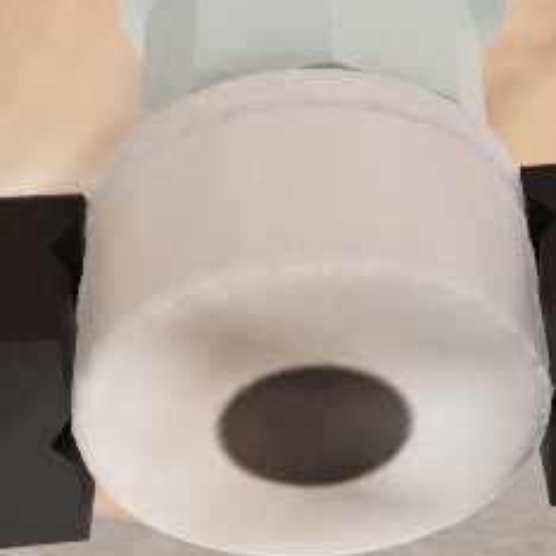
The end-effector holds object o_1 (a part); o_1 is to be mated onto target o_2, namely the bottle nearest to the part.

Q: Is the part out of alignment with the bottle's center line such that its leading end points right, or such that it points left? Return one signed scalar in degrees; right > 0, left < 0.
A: -1
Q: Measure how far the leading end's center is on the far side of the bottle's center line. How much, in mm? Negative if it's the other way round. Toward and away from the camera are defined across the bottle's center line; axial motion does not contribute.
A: -0.4
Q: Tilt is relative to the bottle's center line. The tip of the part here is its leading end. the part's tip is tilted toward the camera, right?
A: no
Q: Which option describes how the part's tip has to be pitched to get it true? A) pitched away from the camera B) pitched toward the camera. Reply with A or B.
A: B
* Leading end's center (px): (307, 225)
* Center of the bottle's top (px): (315, 167)
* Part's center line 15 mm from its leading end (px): (314, 397)
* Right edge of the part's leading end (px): (525, 216)
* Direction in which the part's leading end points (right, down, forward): [-0.08, -0.61, 0.79]
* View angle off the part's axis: 48 deg
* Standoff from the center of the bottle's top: 5.1 mm
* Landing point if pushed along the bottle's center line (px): (306, 165)
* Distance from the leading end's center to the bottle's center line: 0.8 mm
